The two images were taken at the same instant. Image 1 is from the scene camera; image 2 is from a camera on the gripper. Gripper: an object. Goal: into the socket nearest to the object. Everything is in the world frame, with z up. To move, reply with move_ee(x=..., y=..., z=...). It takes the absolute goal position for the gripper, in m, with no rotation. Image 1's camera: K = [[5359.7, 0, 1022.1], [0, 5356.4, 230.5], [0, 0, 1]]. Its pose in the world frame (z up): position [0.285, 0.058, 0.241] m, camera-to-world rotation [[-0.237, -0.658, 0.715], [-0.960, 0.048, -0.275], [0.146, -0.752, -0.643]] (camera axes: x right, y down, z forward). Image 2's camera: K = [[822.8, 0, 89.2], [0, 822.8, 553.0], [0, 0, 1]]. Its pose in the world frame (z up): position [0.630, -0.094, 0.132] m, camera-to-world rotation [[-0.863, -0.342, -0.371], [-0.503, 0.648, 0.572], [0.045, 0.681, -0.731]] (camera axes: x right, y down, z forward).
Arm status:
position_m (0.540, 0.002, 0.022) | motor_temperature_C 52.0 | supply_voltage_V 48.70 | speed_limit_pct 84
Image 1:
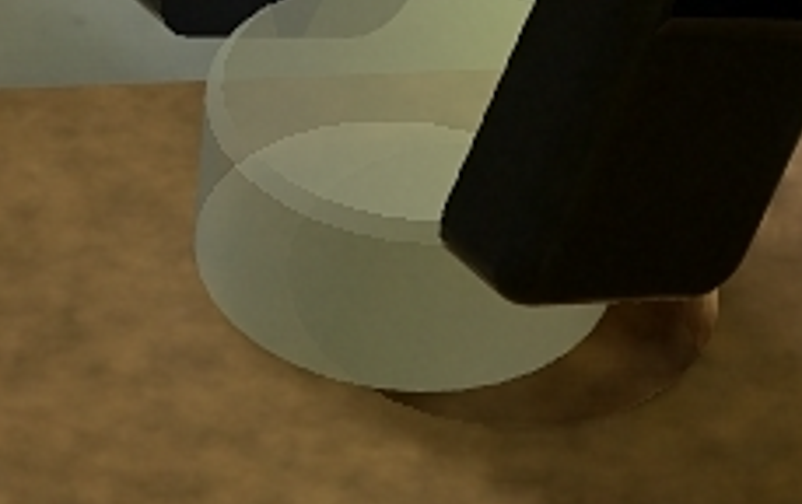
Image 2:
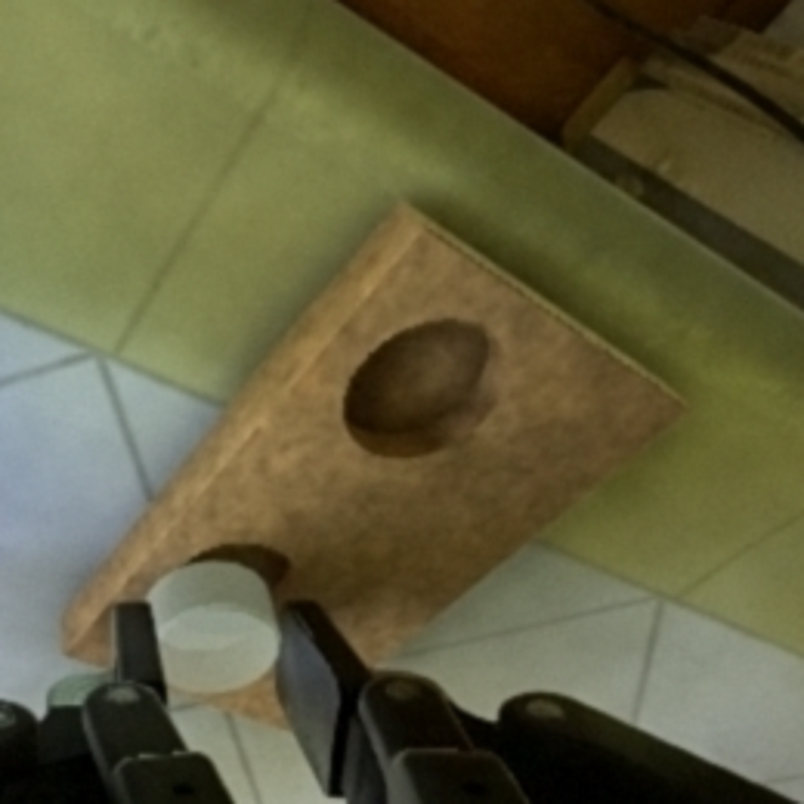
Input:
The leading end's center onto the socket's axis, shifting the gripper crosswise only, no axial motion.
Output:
move_ee(x=0.538, y=-0.004, z=0.022)

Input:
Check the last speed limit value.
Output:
84%

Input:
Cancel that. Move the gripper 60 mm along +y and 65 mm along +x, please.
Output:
move_ee(x=0.605, y=0.062, z=0.022)
